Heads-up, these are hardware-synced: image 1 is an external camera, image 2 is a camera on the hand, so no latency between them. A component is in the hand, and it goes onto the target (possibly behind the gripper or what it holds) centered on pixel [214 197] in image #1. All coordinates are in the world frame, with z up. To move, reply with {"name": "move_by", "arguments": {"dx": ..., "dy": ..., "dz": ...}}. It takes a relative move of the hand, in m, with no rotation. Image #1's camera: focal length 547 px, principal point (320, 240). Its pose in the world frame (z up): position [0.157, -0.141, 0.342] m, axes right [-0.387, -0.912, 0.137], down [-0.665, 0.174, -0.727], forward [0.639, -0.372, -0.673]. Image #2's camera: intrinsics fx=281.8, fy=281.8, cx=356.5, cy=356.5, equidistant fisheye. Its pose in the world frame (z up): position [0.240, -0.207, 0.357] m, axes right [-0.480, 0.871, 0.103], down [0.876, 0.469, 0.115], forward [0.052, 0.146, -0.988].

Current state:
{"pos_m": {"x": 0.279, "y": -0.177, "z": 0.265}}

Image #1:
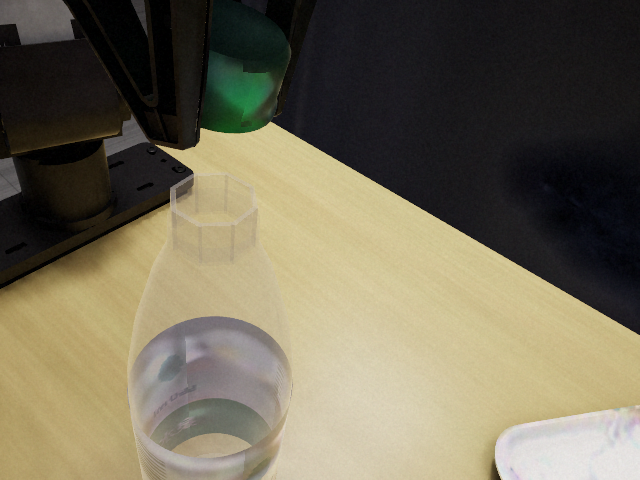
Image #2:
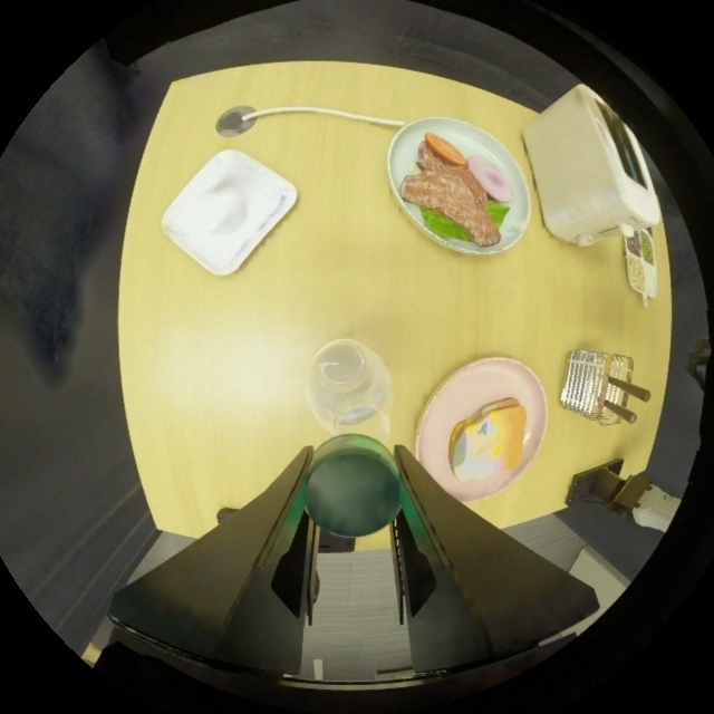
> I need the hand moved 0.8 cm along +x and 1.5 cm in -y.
{"name": "move_by", "arguments": {"dx": 0.008, "dy": -0.015, "dz": 0.000}}
